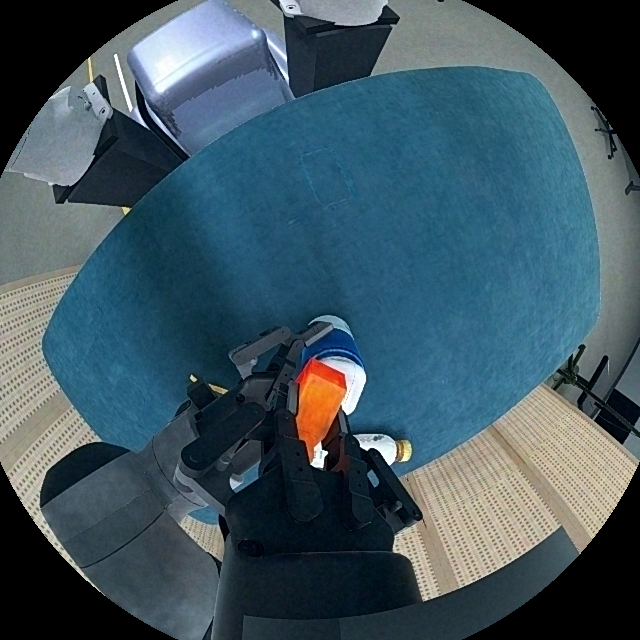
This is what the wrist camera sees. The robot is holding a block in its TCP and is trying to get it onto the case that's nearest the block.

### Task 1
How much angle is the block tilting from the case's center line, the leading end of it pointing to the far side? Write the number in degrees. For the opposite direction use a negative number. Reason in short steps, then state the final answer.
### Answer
If it were straight, the block would be seen about 35° from end-on
It's seen about 40° from end-on
Its rear end leans 40 - 35 = 5° to the far side, so its leading end points to the near side
Answer: -5
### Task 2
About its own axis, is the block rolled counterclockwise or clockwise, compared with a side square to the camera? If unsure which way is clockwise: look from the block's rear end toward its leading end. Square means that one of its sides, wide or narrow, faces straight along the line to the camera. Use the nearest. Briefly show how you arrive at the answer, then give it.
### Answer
Across its leading end, its midline runs from (292, 385) to (324, 399)
Square to the camera, that would run from (290, 391) to (326, 393)
So it's rolled about 28° clockwise
Answer: Clockwise
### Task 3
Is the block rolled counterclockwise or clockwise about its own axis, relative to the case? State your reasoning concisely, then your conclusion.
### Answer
Across its leading end, its midline runs from (292, 385) to (324, 399)
Matched to the case, that would run from (290, 388) to (326, 395)
So it's rolled about 17° clockwise
Answer: Clockwise
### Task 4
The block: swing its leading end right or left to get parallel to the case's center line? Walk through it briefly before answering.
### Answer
Leading end at (308, 392)
50 mm back along its center line: (306, 440)
If it were straight, that would be at (310, 436)
The difference has a component of 5.1 px left
At about 1.55 px/mm, that's 5.1 / 1.55 = 3.3 mm
Its rear end leans asin(3.3 / 50) = 4° that way, so its leading end points right
Answer: Left
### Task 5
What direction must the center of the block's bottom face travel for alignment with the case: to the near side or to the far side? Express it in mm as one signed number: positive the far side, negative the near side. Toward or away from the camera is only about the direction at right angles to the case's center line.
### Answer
10.6
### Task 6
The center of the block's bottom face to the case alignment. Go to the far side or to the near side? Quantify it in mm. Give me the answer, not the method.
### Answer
Far side, 10.6 mm
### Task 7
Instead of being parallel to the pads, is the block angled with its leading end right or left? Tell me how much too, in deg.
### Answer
0°
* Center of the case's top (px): (337, 396)
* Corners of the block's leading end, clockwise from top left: (311, 357), (345, 373), (306, 420), (276, 408)
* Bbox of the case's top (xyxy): [312, 372, 363, 416]
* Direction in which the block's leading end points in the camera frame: [-0.01, -0.39, 0.92]
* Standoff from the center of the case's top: 4.2 mm
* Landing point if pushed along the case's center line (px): (308, 389)
